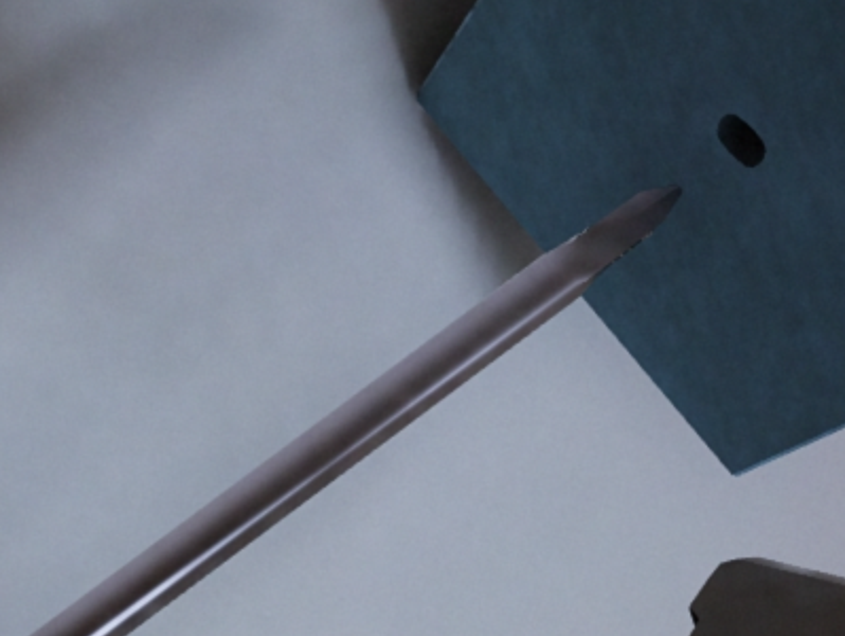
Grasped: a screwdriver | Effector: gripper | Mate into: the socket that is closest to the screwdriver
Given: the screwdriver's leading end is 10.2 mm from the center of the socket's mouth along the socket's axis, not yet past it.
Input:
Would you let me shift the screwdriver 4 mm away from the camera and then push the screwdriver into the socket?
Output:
Not yet. Swing the screwdriver's back end 2.0° towards the camera, pivoting on its leading end. Then make that move, and guide it straight in.
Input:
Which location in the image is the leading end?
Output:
(678, 188)
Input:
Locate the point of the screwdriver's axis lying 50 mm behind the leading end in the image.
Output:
(243, 511)
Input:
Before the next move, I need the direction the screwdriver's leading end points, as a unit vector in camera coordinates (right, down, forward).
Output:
[0.80, -0.58, 0.14]
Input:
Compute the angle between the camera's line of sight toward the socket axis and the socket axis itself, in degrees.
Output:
58.4°
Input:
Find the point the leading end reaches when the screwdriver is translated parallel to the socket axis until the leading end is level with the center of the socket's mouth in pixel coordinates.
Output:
(760, 124)
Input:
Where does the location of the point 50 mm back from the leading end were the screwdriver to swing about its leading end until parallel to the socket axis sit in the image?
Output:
(256, 521)
